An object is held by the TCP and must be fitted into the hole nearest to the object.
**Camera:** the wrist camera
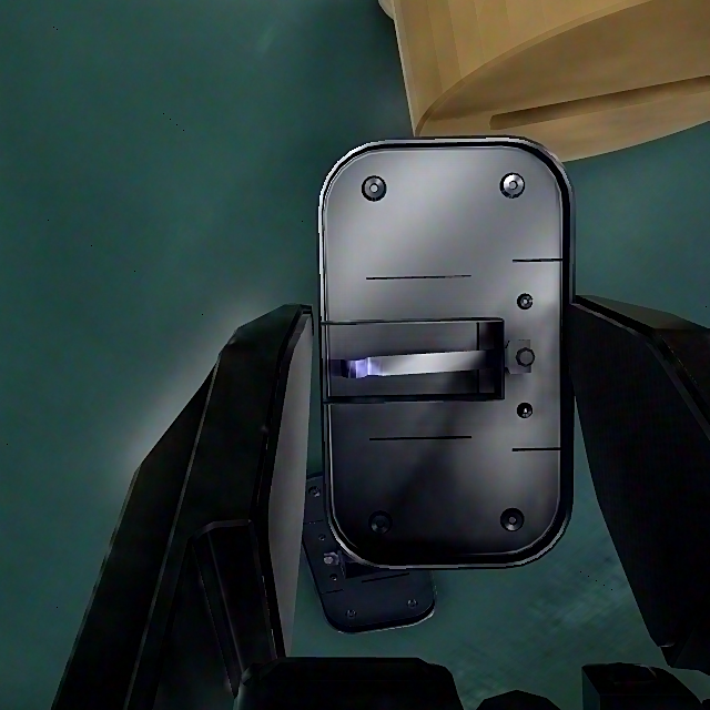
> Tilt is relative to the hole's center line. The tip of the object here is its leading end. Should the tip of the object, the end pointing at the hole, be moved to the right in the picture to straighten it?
No
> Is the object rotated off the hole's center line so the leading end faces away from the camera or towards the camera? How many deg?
3.4° towards
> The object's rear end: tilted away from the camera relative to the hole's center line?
yes
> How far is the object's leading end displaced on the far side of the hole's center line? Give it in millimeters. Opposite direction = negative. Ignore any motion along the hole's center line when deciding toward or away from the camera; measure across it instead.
-16.4
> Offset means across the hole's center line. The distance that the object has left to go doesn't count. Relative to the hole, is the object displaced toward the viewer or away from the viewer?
Toward the viewer
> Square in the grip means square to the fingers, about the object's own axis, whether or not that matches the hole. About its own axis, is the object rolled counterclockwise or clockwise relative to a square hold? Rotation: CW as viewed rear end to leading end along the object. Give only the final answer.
clockwise
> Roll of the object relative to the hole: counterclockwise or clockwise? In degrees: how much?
2.3° clockwise
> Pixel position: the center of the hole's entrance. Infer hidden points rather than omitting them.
(620,99)
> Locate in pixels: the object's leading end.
(443,138)
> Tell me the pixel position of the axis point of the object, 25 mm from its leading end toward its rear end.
(444,298)
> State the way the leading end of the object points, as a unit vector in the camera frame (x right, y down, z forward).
[-0.02, -1.00, -0.09]
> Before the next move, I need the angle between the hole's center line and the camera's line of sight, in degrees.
73.1
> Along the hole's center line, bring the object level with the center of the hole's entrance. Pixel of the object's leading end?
(439,115)
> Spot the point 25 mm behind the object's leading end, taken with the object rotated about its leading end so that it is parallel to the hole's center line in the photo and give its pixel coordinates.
(470,295)
